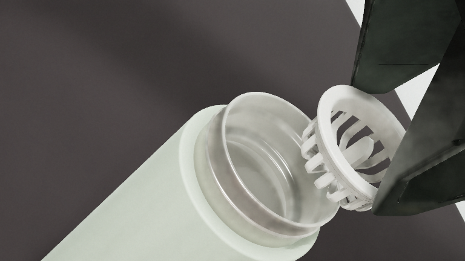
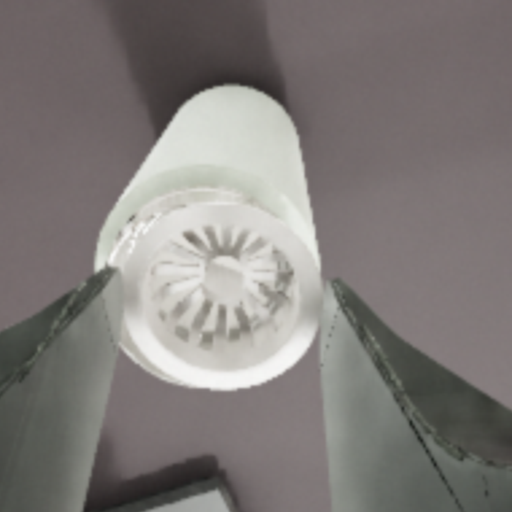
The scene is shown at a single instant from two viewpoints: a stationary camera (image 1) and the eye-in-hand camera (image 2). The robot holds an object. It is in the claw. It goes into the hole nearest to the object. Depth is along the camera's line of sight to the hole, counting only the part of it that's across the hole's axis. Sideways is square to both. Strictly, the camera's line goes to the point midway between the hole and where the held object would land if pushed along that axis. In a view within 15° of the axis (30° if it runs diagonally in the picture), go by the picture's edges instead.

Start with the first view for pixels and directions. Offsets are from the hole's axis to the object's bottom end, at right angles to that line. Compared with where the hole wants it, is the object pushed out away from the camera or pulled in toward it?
Pushed out
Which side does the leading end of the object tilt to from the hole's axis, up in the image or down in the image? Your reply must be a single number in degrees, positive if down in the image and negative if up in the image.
0
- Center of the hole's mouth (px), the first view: (285, 156)
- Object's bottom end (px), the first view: (335, 168)
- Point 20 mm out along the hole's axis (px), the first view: (326, 125)
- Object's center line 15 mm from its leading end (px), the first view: (368, 146)
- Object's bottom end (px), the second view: (225, 270)
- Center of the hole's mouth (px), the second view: (200, 300)
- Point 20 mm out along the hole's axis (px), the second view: (193, 337)
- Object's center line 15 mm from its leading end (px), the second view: (221, 297)
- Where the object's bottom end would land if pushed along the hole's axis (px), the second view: (227, 255)
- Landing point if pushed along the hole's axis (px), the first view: (315, 182)
